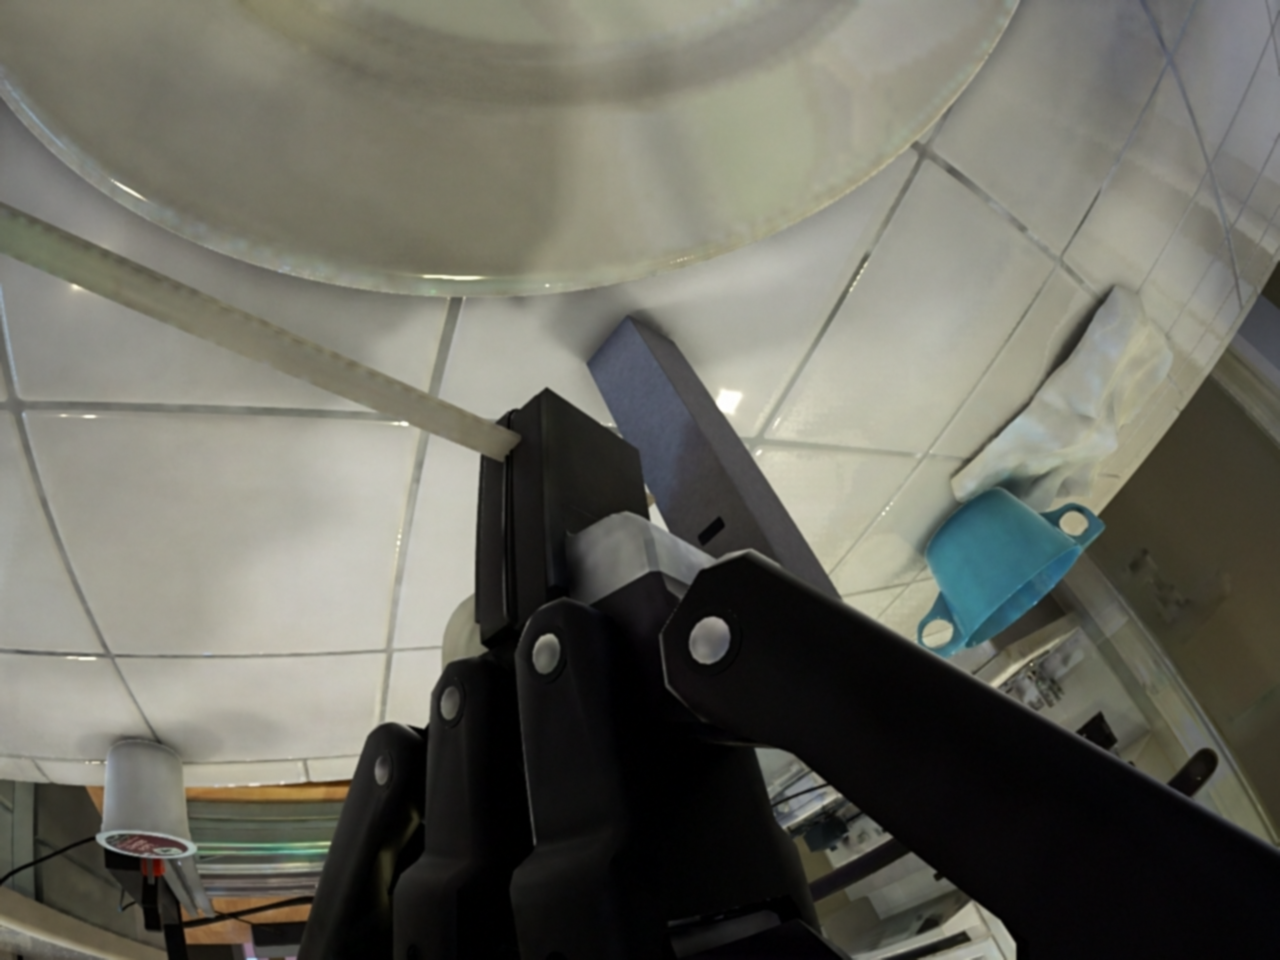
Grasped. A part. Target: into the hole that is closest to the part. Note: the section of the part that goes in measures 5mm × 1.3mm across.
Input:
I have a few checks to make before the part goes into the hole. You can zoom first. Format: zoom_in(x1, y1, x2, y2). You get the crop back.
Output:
zoom_in(610, 450, 740, 580)
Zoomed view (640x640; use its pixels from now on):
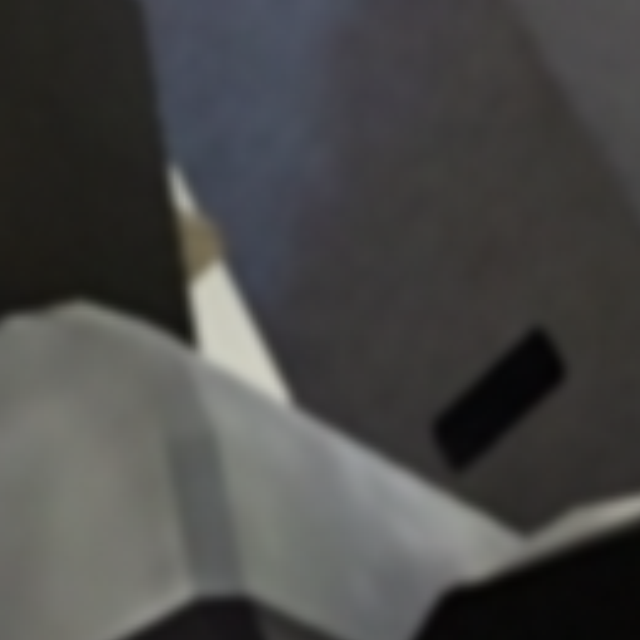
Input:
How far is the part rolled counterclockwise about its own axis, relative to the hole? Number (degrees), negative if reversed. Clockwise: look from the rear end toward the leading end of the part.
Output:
1.8
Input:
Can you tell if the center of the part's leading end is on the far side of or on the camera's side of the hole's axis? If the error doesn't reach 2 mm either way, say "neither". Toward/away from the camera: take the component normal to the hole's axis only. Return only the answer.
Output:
Far side
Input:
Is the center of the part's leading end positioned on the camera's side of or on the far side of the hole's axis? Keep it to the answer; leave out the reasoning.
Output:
Far side
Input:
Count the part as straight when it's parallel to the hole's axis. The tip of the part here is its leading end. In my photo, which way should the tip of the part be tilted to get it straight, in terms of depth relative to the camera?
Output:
Toward the camera
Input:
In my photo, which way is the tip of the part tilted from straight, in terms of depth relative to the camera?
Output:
Away from the camera
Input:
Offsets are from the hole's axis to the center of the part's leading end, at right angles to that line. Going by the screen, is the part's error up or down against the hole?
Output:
The error is up on the screen.
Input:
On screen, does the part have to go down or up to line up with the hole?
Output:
Down
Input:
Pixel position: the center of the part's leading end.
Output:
(181, 276)
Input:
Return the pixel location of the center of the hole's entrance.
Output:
(497, 400)
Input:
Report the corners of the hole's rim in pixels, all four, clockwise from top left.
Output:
(426, 426), (540, 320), (571, 374), (454, 480)
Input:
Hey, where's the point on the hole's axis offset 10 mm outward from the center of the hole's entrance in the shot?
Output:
(329, 350)
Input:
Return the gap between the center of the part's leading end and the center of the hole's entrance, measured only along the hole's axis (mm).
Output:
12.5 mm
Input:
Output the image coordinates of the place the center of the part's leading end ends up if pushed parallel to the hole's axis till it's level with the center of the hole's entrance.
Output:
(397, 343)
